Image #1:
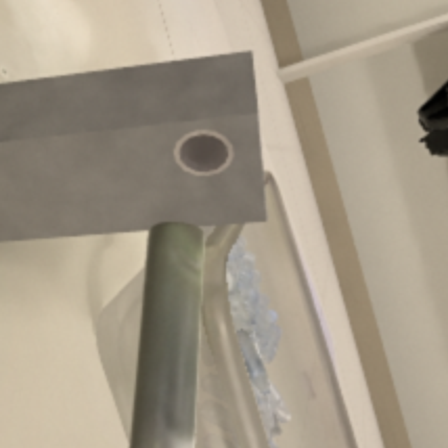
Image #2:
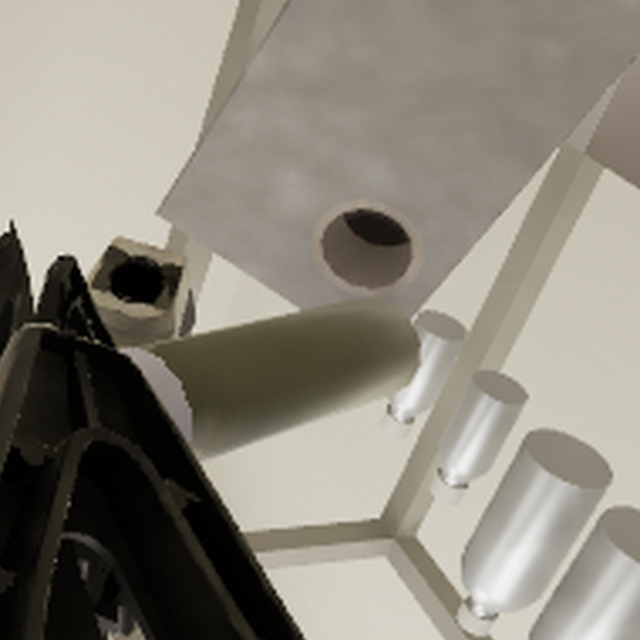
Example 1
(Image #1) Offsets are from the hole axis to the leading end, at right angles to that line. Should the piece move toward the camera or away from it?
away
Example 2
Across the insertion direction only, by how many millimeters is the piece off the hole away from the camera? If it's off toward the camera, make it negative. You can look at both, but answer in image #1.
-4.5 mm
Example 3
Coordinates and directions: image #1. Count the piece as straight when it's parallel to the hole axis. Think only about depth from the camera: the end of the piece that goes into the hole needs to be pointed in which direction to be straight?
Away from the camera
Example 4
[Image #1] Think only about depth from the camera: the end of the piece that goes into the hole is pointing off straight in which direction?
Toward the camera
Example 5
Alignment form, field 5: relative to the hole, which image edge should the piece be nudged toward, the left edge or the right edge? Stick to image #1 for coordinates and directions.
Right edge
